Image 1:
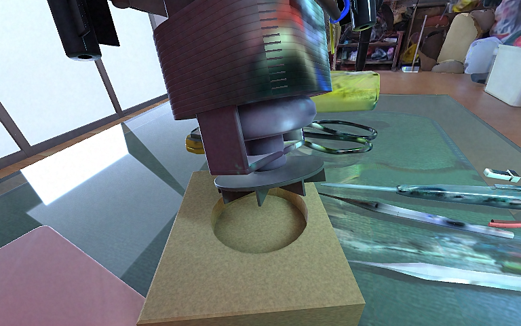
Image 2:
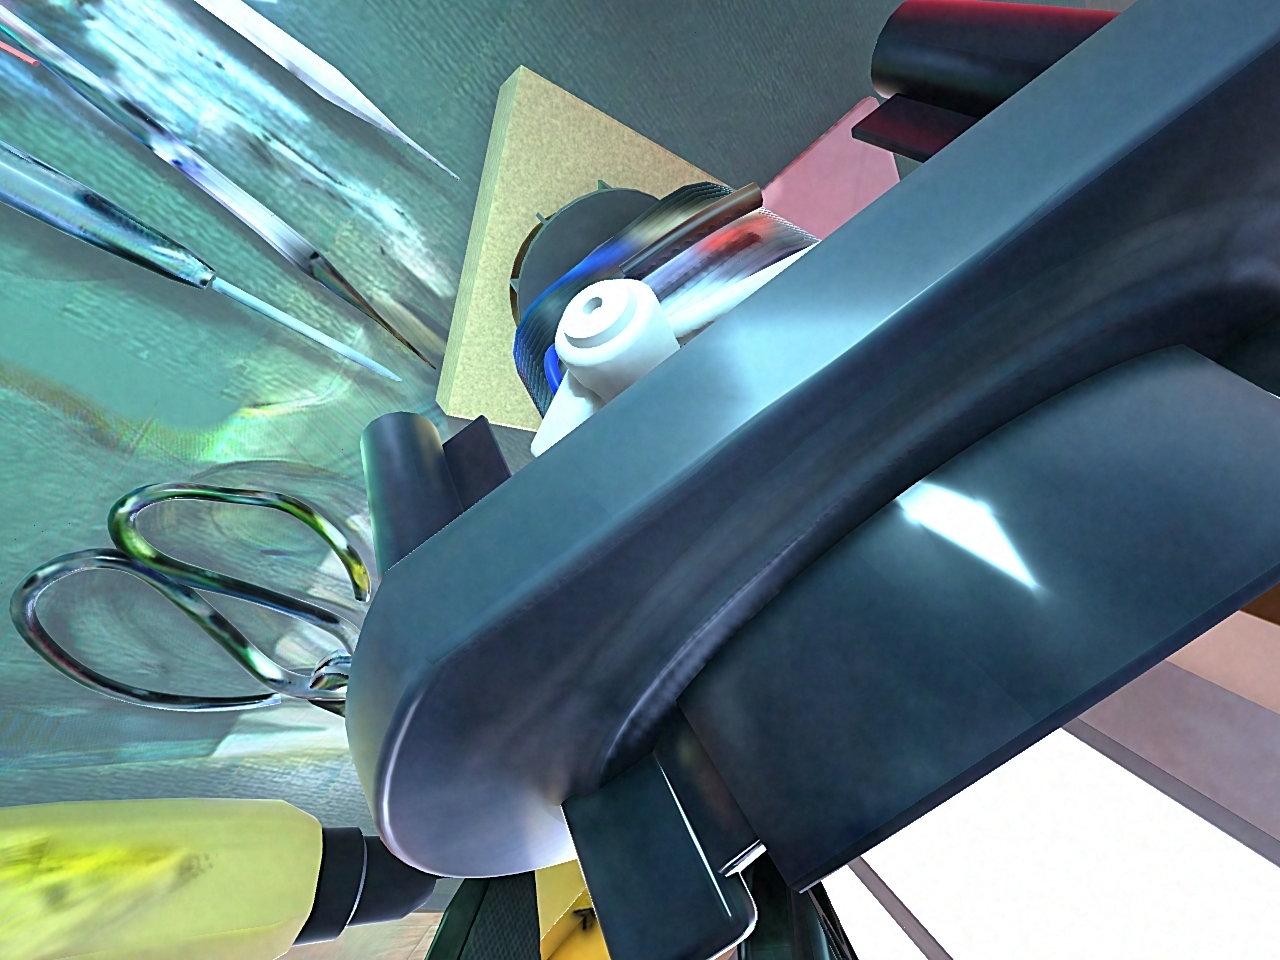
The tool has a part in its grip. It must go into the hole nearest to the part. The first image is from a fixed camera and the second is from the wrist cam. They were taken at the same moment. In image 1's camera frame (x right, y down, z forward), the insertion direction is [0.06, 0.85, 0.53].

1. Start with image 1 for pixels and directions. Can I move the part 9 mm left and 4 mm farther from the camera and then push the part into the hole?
Not yet. Swing the part's back end 6.6° right and 20.5° closer to the camera, pivoting on its leading end. Then make that move, and push it straight in.
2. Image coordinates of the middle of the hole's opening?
(258, 211)
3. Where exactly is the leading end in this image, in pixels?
(270, 184)
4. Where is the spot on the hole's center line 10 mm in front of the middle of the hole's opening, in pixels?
(257, 200)
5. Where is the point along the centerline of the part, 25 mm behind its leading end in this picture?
(263, 144)
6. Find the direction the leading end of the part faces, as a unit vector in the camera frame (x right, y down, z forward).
[0.18, 0.96, 0.19]
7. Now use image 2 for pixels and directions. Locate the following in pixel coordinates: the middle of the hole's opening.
(590, 297)
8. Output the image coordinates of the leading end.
(600, 281)
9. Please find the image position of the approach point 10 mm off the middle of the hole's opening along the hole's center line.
(601, 299)
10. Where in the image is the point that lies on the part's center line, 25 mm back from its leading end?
(630, 313)
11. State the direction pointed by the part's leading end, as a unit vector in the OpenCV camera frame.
[-0.43, -0.65, 0.62]
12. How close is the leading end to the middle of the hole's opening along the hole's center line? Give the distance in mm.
26 mm
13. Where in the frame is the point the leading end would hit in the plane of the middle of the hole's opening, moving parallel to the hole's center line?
(573, 280)
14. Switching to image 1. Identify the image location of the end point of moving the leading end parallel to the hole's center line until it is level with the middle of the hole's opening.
(272, 214)
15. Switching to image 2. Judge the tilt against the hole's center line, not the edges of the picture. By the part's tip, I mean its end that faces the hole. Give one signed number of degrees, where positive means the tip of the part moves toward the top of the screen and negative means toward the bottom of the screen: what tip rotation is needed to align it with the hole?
-21.4
